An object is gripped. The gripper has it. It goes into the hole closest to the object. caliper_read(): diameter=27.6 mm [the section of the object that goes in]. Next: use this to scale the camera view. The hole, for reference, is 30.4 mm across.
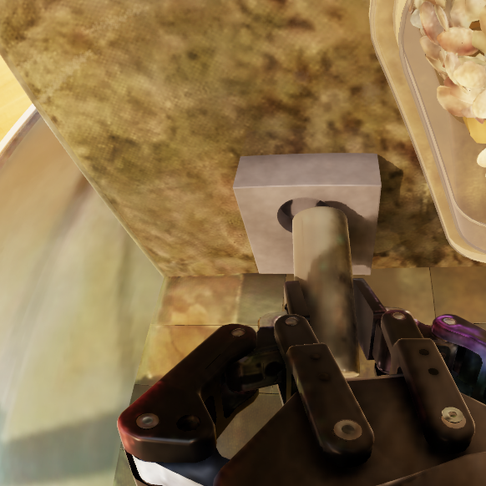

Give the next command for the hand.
Swing the object's tail end 6° left and 10° to the near side, pivoting on its leading end. Shift the object 6.8 mm left and 3.7 mm to the far side. Then push it straight in.
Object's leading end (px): (319, 220)
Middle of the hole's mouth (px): (306, 217)
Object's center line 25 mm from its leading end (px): (322, 265)
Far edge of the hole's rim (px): (305, 236)
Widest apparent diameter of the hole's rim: 58 px
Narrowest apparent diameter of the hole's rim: 38 px
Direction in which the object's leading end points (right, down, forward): [-0.01, -0.94, 0.34]
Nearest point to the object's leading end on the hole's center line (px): (305, 224)
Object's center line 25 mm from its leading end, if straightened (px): (317, 260)
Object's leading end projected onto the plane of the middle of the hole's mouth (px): (319, 213)
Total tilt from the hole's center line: 12°
